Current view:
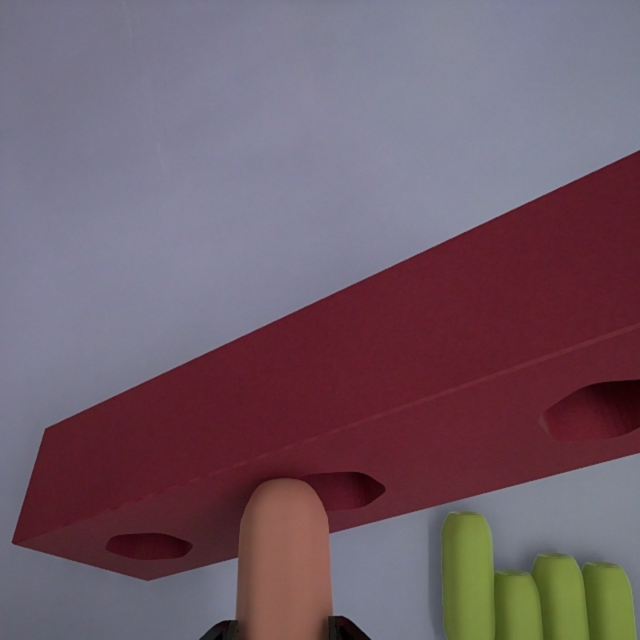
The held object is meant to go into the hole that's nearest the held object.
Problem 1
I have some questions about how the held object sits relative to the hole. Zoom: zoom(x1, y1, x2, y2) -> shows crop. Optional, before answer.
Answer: zoom(130, 290, 480, 640)
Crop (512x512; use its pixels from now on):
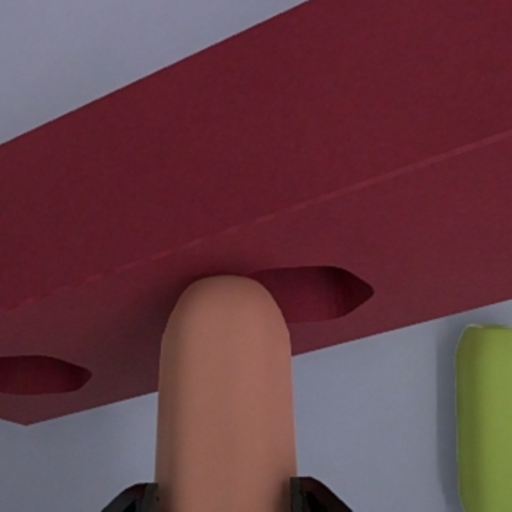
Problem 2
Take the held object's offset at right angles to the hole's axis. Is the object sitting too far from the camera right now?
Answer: No
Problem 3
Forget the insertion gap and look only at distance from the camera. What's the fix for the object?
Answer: Move it away from the camera.
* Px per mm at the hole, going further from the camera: 2.3
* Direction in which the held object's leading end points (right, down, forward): [-0.04, -0.76, 0.64]
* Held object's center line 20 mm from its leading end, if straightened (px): (224, 416)
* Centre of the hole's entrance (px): (297, 296)
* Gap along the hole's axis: 1.2 mm
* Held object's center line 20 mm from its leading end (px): (225, 415)
